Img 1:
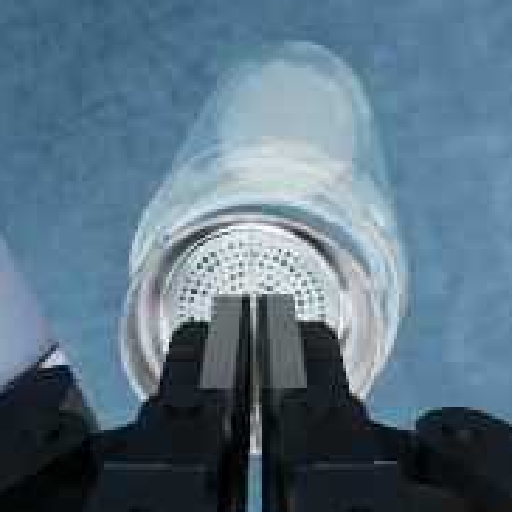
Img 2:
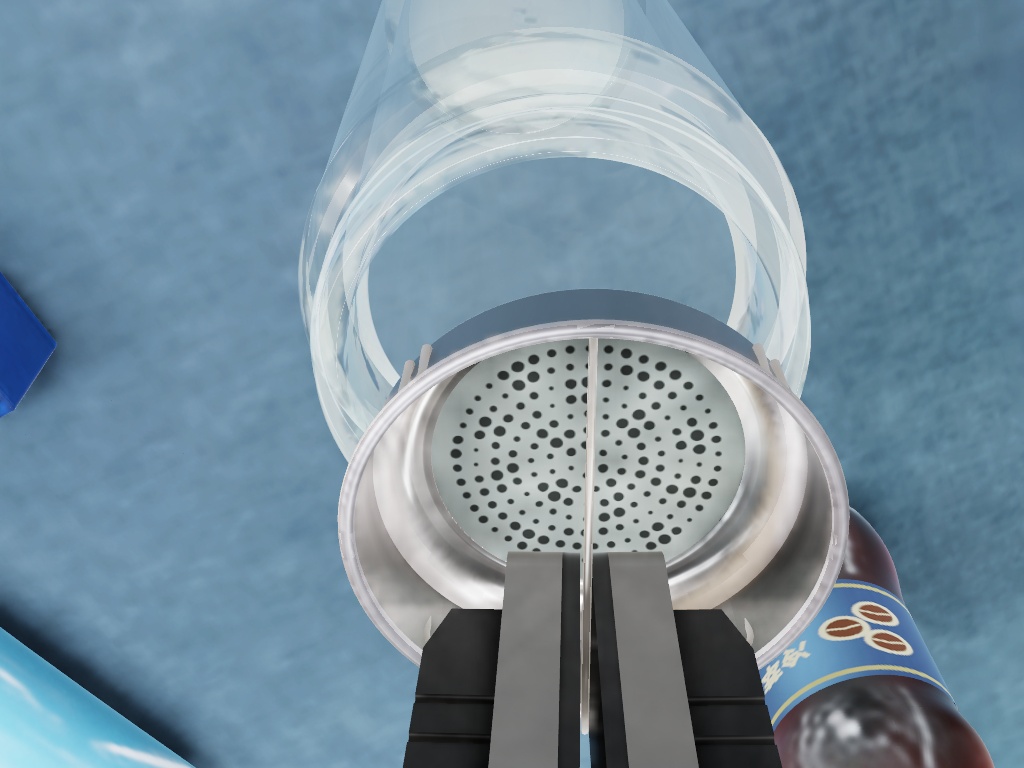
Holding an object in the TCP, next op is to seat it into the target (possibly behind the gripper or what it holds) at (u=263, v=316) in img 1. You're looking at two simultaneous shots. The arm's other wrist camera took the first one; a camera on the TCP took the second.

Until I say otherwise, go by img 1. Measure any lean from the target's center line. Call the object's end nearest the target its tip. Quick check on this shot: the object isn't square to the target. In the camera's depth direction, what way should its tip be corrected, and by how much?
Toward the camera, 2°
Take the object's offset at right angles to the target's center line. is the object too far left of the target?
yes
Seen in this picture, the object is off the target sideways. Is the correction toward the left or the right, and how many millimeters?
Toward the right, 2.7 mm
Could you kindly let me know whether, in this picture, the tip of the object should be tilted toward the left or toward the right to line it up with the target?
The tip should be tilted toward the right.
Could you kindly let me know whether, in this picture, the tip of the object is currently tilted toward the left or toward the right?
The tip is tilted toward the left.
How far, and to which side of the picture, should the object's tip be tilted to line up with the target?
3° to the right
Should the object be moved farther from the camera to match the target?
Yes
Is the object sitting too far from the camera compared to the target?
No
